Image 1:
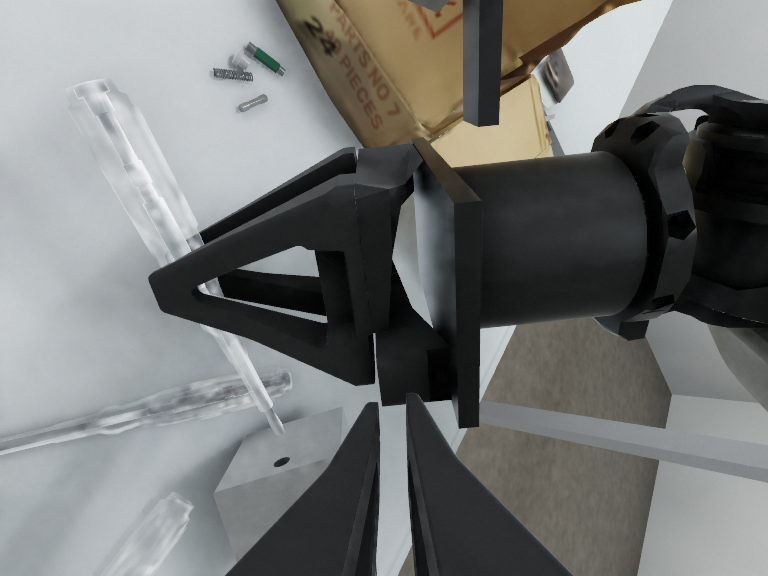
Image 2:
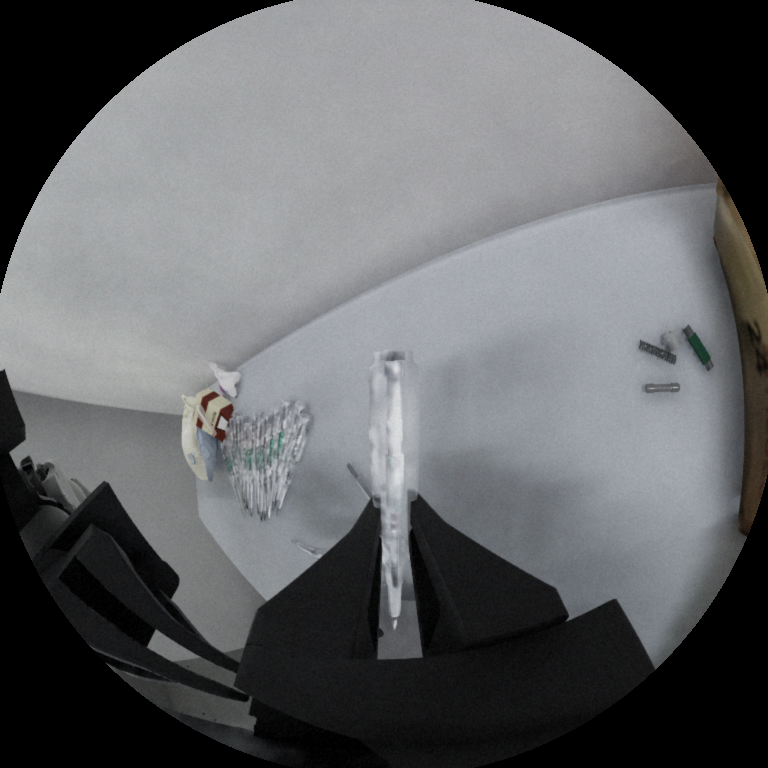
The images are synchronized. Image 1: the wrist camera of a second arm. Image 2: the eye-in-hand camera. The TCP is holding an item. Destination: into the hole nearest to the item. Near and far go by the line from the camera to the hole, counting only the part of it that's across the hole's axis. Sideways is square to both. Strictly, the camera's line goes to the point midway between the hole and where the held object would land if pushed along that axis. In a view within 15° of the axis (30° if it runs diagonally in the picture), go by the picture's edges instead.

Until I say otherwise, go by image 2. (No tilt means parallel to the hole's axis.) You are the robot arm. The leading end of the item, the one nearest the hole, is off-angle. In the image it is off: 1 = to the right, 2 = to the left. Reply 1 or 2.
1

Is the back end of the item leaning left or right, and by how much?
Left, 17°

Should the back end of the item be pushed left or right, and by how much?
Right, 17°

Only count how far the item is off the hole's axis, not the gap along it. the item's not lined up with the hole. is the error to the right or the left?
to the right

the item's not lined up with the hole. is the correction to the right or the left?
to the left

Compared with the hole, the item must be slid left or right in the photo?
Left

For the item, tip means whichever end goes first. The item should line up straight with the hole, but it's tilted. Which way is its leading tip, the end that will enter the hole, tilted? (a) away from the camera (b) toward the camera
a

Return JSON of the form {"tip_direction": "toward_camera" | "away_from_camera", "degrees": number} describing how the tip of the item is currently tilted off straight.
{"tip_direction": "away_from_camera", "degrees": 10}
